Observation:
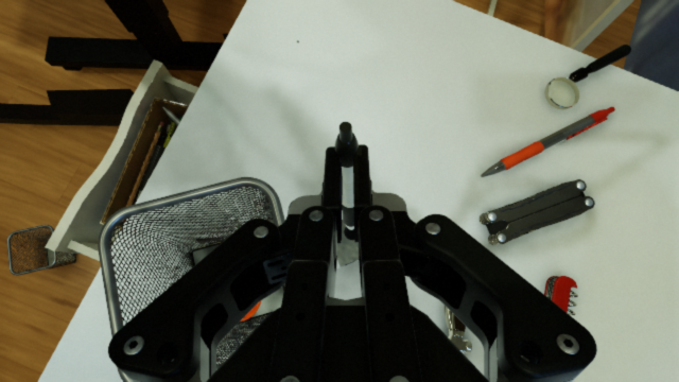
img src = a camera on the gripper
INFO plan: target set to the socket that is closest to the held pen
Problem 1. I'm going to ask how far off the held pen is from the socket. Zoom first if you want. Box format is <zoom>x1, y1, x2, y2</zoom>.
<zoom>300, 170, 410, 280</zoom>
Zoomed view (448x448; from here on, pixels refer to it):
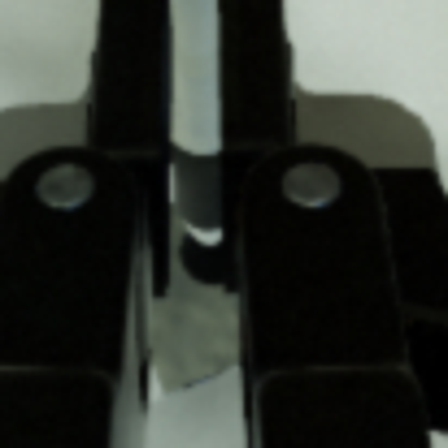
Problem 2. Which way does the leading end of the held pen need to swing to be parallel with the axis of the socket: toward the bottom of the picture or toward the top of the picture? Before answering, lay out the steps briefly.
Leading end at x=210, y=237
50 mm back along its center line: x=205, y=146
If it were straight, that would be at x=239, y=196
The difference has a component of 49.7 px toward the top of the picture
At about 6.75 px/mm, that's 49.7 / 6.75 = 7.4 mm
Its top leans asin(7.4 / 50) = 9° that way, so its leading end points toward the bottom of the picture
Final answer: up
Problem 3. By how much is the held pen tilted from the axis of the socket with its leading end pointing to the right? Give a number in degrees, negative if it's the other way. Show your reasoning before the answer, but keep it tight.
Leading end at x=210, y=237
50 mm back along its center line: x=205, y=146
If it were straight, that would be at x=239, y=196
The difference has a component of 33.3 px to the left
At about 6.87 px/mm, that's 33.3 / 6.87 = 4.8 mm
Its top leans asin(4.8 / 50) = 6° that way, so its leading end points to the right
Final answer: +6
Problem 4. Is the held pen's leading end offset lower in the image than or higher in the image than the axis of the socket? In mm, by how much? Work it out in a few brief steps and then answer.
Leading end at x=210, y=237, socket at x=213, y=252
Gap along the axis ≈ 2.0 mm
Pushed straight in, it lands at x=209, y=239
Its miss has a component of 13.0 px toward the top of the picture
Scale that way ≈ 5.63 px/mm
Offset = 13.0 / 5.63 = 2.3 mm
Final answer: 2.3 mm higher
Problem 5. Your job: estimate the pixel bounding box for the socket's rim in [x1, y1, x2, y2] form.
[179, 218, 247, 286]
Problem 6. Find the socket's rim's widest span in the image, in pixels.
68
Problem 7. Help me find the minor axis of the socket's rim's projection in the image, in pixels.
66
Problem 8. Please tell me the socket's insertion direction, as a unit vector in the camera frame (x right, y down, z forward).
[-0.05, 0.21, 0.98]
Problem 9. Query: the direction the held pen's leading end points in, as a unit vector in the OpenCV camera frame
[0.04, 0.36, 0.93]
